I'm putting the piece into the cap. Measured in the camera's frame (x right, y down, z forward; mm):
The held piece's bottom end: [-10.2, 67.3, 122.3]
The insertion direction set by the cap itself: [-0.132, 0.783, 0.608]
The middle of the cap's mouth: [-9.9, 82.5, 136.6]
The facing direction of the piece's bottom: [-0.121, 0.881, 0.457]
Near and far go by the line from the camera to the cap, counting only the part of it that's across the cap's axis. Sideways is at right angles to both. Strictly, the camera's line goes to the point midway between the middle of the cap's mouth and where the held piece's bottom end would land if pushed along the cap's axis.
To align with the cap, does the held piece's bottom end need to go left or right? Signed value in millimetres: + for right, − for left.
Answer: 3
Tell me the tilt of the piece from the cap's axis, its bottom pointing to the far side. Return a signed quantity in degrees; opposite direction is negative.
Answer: -10.2
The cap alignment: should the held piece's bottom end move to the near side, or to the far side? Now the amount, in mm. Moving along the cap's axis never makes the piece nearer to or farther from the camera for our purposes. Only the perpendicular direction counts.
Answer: 2 mm to the far side
